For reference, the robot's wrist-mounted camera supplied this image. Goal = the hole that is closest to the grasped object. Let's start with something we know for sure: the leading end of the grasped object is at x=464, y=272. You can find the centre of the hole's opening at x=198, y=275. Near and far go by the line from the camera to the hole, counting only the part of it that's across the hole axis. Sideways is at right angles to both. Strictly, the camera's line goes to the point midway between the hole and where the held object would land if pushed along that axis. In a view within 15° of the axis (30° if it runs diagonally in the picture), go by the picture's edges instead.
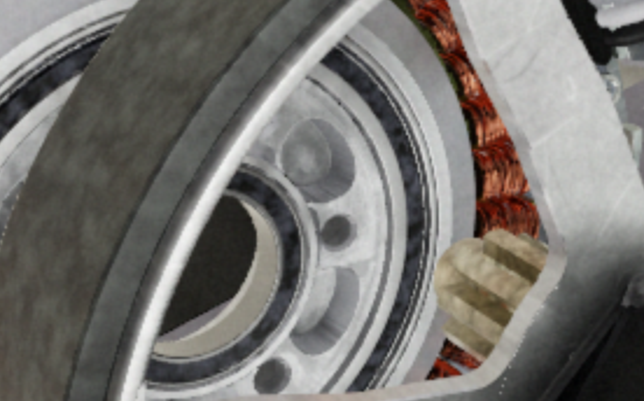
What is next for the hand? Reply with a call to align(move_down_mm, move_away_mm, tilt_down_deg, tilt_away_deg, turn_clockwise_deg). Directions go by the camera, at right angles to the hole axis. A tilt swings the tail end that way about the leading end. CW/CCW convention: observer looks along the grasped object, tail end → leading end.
align(12.2, -6.5, -1, 0, 0)
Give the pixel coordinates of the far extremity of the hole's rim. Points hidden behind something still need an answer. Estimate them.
x=260, y=312
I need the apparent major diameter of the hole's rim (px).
178
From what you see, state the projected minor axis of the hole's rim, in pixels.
146
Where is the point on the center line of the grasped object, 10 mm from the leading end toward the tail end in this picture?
x=530, y=313
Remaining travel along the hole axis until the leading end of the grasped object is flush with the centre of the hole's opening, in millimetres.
23 mm
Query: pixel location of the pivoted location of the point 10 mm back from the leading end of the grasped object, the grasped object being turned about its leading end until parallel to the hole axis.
x=532, y=310
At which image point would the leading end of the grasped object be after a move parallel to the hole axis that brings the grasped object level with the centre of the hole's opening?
x=330, y=195
